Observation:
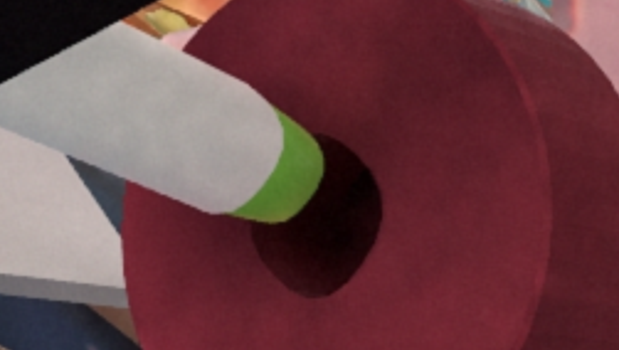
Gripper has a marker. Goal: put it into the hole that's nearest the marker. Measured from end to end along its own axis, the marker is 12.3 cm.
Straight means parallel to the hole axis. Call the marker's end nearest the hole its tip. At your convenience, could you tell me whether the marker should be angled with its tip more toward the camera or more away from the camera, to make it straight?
Toward
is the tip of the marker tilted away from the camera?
yes
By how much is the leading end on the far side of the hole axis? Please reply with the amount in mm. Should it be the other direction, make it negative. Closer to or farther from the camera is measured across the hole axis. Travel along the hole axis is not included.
2.1
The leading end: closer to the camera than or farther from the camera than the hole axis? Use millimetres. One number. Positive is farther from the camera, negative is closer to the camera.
2.1
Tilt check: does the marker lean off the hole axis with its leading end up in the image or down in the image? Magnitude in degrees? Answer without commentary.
8° down
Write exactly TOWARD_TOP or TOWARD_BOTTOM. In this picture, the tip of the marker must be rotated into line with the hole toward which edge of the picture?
TOWARD_TOP
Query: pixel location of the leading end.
[283, 173]
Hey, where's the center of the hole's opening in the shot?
[314, 215]
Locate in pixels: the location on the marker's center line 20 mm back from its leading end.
[162, 118]
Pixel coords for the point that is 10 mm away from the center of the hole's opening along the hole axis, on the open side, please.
[248, 203]
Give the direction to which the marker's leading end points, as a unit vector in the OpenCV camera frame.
[0.59, 0.34, 0.74]
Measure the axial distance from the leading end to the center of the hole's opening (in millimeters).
3.0
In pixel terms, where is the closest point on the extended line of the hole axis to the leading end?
[295, 212]
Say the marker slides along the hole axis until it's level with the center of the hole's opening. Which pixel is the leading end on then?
[302, 177]
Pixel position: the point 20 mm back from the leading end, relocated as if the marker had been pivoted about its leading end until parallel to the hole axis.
[143, 146]
